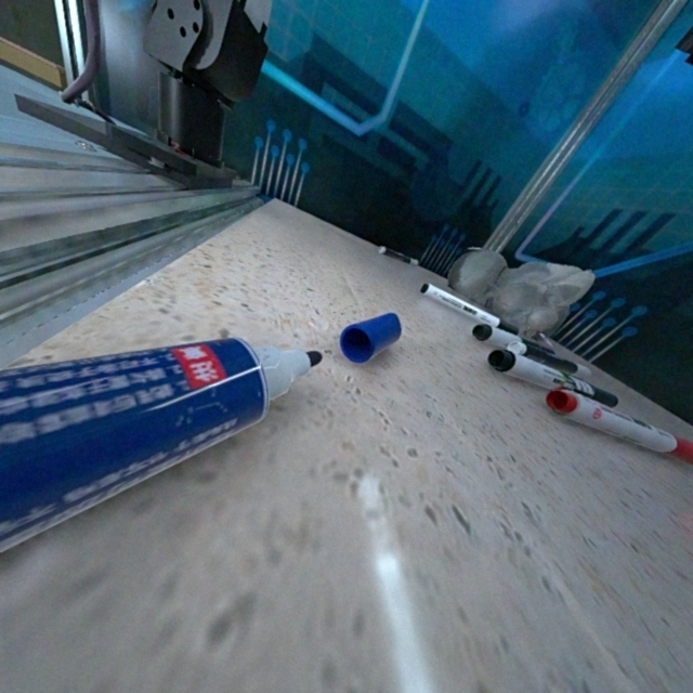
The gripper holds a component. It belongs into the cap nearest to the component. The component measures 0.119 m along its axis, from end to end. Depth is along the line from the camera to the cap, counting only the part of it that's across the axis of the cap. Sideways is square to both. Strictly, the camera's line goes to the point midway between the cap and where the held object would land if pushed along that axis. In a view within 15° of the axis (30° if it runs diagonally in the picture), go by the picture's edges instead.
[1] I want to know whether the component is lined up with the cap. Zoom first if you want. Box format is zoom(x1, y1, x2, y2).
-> zoom(180, 240, 410, 470)
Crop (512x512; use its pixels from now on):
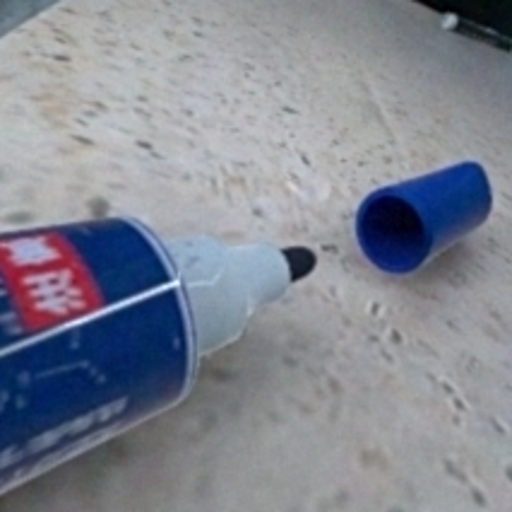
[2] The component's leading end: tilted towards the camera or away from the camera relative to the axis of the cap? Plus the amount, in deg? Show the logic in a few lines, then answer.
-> If it were straight, the component would be seen about 42° from end-on
It's seen about 46° from end-on
Its tail end leans 46 - 42 = 4° away from the camera, so its leading end points towards the camera
Answer: towards, 4°
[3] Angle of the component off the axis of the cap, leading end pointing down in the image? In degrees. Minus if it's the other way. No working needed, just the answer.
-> +5
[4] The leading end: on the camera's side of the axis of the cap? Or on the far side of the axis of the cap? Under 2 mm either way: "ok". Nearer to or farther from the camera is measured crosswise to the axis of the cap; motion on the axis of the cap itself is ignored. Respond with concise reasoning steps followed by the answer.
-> Leading end at [313, 257], cap at [391, 231]
Gap along the axis ≈ 22.7 mm
Pushed straight in, it lands at [395, 221]
Its miss has a component of 7.6 px towards the camera
Scale that way ≈ 4.92 px/mm
Offset = 7.6 / 4.92 = 1.5 mm
Answer: ok
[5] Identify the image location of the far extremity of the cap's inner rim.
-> [364, 243]
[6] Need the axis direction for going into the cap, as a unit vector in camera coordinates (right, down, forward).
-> [0.52, -0.24, 0.82]
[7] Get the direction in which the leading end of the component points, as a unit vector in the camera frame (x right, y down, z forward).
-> [0.59, -0.18, 0.78]
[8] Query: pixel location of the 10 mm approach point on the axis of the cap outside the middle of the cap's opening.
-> [360, 246]
